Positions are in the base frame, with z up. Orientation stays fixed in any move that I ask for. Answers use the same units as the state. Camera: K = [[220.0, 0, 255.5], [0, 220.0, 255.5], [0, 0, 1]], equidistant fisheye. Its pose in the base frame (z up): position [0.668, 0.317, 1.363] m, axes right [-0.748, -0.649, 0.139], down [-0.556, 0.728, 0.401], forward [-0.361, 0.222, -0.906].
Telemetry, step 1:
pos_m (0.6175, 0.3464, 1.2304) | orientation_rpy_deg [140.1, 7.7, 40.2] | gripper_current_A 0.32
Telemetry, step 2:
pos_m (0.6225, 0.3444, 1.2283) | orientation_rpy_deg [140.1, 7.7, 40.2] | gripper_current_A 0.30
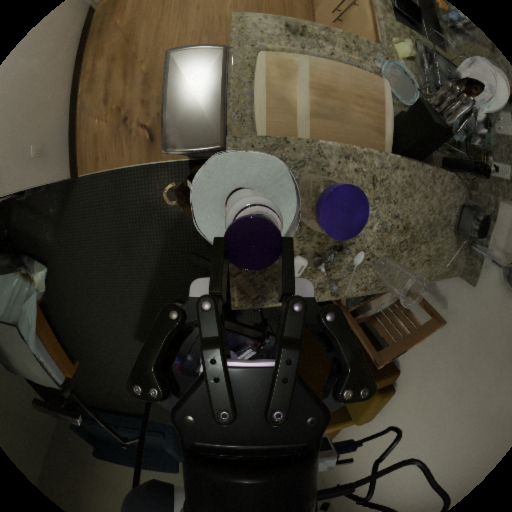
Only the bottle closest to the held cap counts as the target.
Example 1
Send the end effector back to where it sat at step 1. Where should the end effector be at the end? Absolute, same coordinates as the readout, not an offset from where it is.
(0.6175, 0.3464, 1.2304)
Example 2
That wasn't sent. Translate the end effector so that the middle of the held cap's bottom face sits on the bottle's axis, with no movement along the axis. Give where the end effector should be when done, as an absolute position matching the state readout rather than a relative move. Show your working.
Now at (0.6225, 0.3444, 1.2283)
Move by (-0.0051, -0.0044, 0.0000)
x: 0.6225 - 0.0051 = 0.6174
y: 0.3444 - 0.0044 = 0.3400
z: 1.2283 + 0.0000 = 1.2283
Final answer: (0.6174, 0.3400, 1.2283)
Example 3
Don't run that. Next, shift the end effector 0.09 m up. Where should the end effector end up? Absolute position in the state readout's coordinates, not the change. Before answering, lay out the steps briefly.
Now at (0.6225, 0.3444, 1.2283)
Move by (0.0000, 0.0000, 0.0900)
x: 0.6225 + 0.0000 = 0.6225
y: 0.3444 + 0.0000 = 0.3444
z: 1.2283 + 0.0900 = 1.3183
Final answer: (0.6225, 0.3444, 1.3183)
